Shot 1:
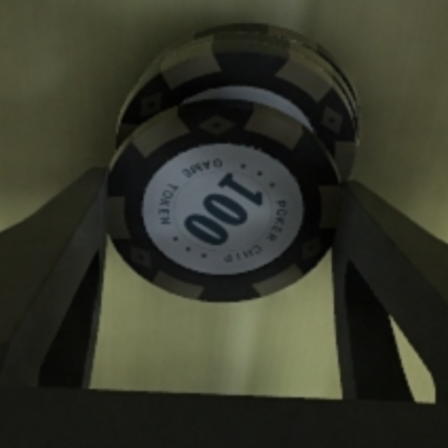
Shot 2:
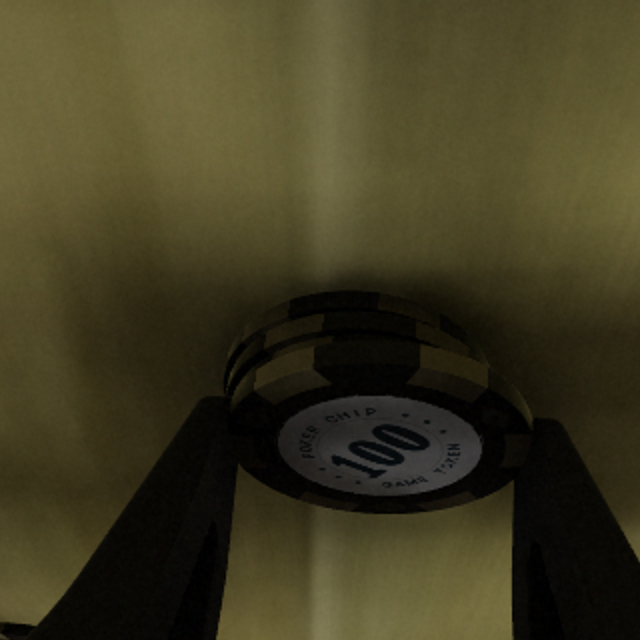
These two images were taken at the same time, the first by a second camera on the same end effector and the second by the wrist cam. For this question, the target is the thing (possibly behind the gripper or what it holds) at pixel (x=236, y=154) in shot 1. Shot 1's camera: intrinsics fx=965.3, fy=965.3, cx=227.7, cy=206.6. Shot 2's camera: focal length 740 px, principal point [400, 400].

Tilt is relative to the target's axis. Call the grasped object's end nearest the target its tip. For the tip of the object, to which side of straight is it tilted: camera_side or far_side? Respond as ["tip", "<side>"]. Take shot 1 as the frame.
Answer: ["tip", "far_side"]
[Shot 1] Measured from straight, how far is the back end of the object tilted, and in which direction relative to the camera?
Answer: 5.2°, toward the camera
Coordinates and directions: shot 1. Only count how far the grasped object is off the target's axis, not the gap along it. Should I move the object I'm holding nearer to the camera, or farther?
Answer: I should move it nearer.
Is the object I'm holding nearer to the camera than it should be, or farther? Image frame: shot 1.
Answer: It's farther than it should be.
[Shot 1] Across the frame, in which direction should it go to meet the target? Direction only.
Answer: right
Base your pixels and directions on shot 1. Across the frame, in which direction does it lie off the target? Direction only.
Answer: left
